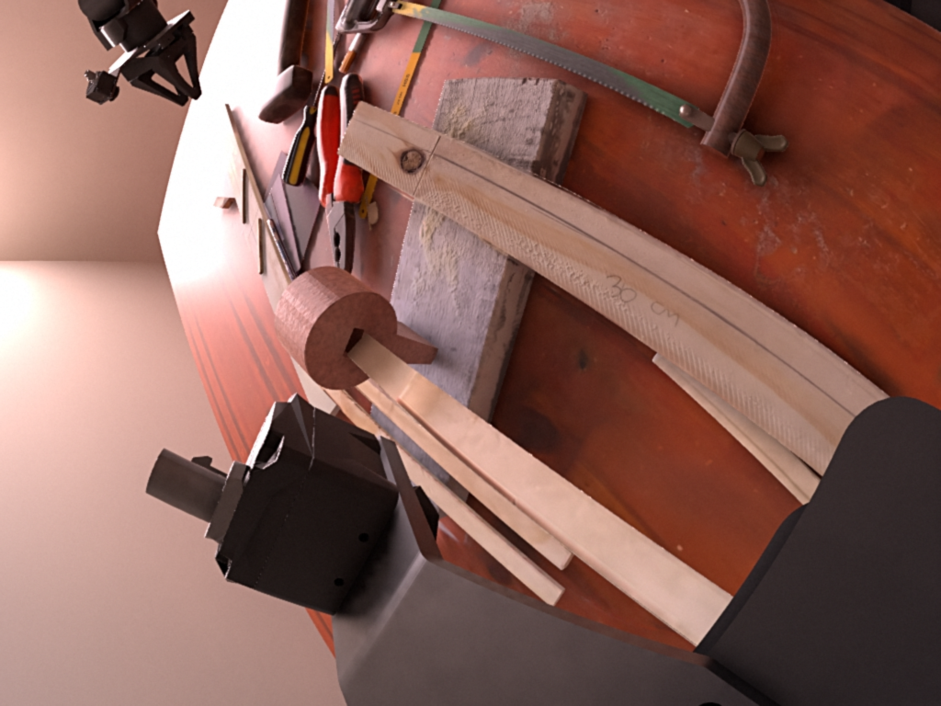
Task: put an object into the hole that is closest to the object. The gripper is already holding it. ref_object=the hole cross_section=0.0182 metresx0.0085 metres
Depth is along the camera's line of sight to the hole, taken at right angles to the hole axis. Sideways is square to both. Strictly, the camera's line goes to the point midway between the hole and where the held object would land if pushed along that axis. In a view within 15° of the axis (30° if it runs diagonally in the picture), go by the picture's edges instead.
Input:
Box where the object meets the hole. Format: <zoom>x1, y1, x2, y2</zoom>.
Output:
<zoom>310, 320, 420, 430</zoom>
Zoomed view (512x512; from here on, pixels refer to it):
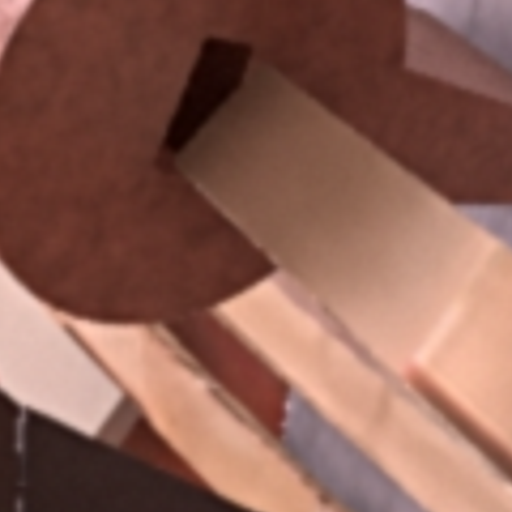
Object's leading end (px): (229, 124)
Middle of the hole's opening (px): (204, 108)
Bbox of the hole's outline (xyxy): [153, 36, 250, 179]
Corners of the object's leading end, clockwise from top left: (261, 59), (292, 91), (199, 189), (167, 158)
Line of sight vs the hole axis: 43°
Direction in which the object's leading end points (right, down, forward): [-0.60, -0.36, 0.72]
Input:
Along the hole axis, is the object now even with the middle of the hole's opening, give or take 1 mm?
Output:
Yes
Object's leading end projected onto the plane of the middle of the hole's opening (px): (227, 122)
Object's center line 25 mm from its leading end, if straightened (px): (346, 224)
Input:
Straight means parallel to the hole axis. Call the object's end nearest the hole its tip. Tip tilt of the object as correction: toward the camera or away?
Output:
As correction, the tip should be tilted 11° toward the camera.
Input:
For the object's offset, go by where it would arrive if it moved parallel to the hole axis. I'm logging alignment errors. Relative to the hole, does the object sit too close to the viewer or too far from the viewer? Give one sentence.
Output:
It sits too far from the viewer.
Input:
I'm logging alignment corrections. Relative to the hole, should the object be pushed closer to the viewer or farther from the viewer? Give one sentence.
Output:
It should be pushed closer to the viewer.
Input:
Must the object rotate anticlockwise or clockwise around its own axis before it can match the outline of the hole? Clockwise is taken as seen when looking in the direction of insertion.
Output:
Anticlockwise
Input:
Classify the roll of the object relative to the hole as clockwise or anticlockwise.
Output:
Clockwise
